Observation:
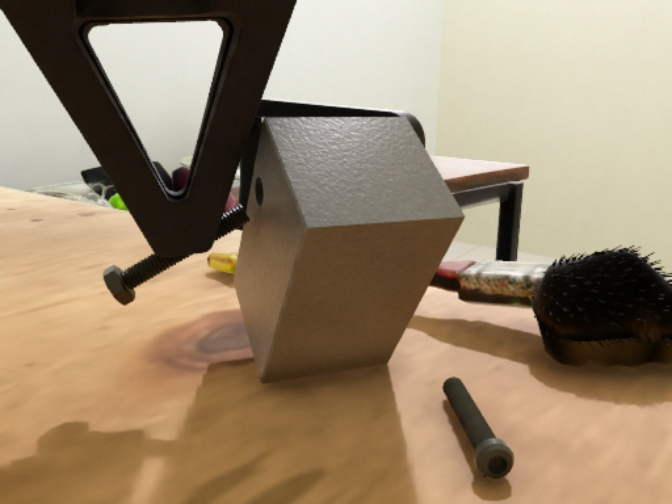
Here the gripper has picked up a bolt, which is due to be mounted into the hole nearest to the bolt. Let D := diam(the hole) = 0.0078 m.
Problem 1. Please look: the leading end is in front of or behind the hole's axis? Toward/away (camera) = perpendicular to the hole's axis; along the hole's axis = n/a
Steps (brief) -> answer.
Leading end at (245, 212), hole at (259, 191)
Gap along the axis ≈ 2.6 mm
Pushed straight in, it lands at (254, 211)
Its miss has a component of 6.0 px away from the viewer
Scale that way ≈ 0.98 px/mm
Offset = 6.0 / 0.98 = 6.1 mm
So: behind
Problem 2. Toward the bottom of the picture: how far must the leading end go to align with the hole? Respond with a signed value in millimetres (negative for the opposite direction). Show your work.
Leading end at (245, 212), hole at (259, 191)
Gap along the axis ≈ 2.6 mm
Pushed straight in, it lands at (254, 211)
Its miss has a component of 20.1 px toward the bottom of the picture
Scale that way ≈ 3.7 px/mm
Offset = 20.1 / 3.7 = 5.4 mm
So: -5.4
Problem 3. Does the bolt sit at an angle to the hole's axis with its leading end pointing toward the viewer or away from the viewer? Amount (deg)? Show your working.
If it were straight, the bolt would be seen about 76° from end-on
It's seen about 90° from end-on
Its rear end leans 90 - 76 = 14° away from the viewer, so its leading end points toward the viewer
So: 14° toward
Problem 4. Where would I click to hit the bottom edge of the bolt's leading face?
(250, 221)
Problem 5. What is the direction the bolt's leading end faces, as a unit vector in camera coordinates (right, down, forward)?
[0.86, -0.51, 0.10]
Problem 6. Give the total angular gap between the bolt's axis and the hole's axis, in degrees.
30
